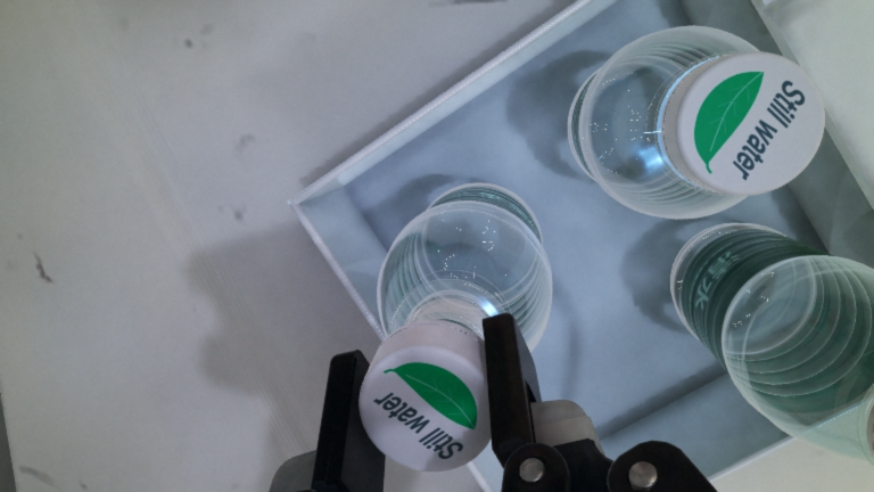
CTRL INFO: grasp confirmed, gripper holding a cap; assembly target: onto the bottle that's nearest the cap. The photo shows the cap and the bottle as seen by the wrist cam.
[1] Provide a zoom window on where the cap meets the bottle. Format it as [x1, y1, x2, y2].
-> [330, 272, 550, 492]
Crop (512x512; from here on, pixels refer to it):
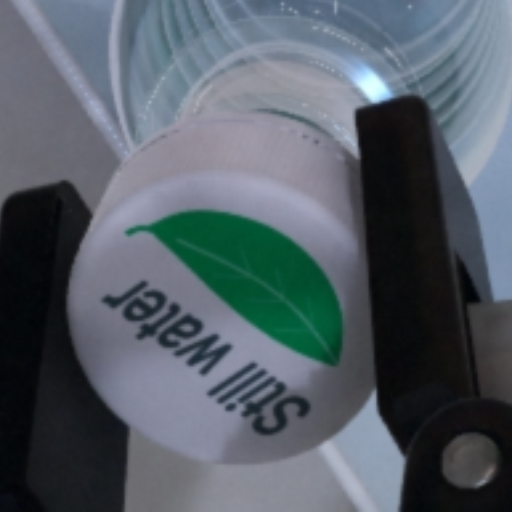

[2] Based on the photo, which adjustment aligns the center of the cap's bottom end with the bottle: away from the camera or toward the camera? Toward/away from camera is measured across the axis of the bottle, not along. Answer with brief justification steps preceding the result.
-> Leading end at (247, 254), bottle at (264, 207)
Gap along the axis ≈ 4.4 mm
Pushed straight on, it lands at (251, 239)
Its miss has a component of 34.2 px away from the camera
Scale that way ≈ 8.74 px/mm
Offset = 34.2 / 8.74 = 3.9 mm
Answer: Toward

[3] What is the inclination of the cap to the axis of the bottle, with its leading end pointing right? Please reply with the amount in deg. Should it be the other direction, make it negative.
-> 0

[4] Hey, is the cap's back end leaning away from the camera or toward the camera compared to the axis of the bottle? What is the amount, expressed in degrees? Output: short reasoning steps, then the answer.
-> Leading end at (247, 254)
10 mm back along its center line: (232, 299)
If it were straight, that would be at (235, 291)
The difference has a component of 8.4 px away from the camera
At about 9.4 px/mm, that's 8.4 / 9.4 = 0.9 mm
Its back end leans asin(0.9 / 10) = 5° that way, so its leading end points toward the camera
Answer: Away, 5°

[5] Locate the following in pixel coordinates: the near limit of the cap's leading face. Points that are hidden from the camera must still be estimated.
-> (289, 116)

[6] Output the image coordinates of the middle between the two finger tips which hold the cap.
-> (245, 199)

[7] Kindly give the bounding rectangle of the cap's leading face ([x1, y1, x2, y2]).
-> [95, 108, 402, 391]

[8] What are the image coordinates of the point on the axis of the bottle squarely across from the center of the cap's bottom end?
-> (260, 221)

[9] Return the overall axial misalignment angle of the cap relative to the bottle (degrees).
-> 5°
